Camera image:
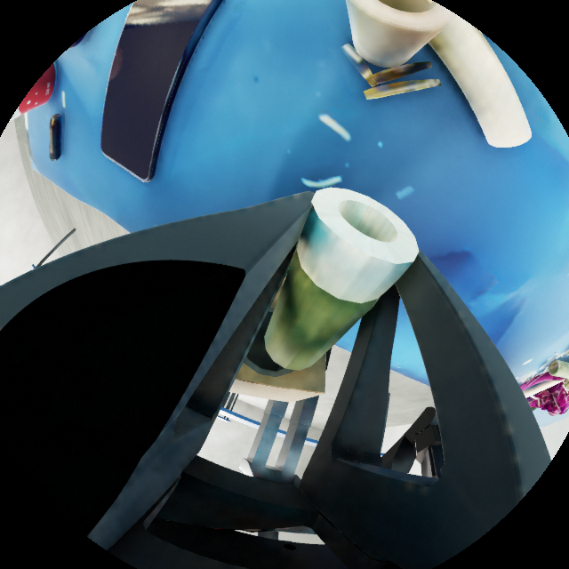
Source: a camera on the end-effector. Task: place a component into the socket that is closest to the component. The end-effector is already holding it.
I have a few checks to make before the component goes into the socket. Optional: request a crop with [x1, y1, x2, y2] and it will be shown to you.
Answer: [160, 160, 460, 460]
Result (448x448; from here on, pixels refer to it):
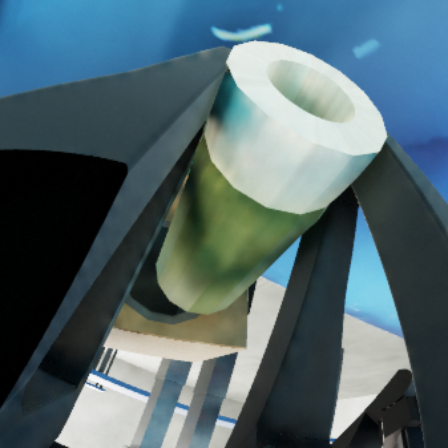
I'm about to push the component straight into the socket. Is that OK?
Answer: Not yet. Tilt the component's rear end 7.4° right and 3.2° down in the image, pivoting on its leading end. Shift the component 9 mm left. Then guide it straight in.
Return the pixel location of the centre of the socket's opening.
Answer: (167, 269)
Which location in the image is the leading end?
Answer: (200, 272)
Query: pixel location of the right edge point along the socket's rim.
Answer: (211, 274)
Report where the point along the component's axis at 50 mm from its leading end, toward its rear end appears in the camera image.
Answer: (274, 152)
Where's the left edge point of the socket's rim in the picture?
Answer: (119, 261)
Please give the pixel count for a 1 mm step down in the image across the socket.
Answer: 3.2
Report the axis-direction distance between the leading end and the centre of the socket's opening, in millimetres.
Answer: 2 mm
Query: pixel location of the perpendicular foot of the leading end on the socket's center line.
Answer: (169, 266)
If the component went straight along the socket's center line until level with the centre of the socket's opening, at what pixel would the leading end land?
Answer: (197, 274)
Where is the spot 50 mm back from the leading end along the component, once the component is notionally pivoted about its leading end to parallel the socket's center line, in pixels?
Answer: (308, 171)
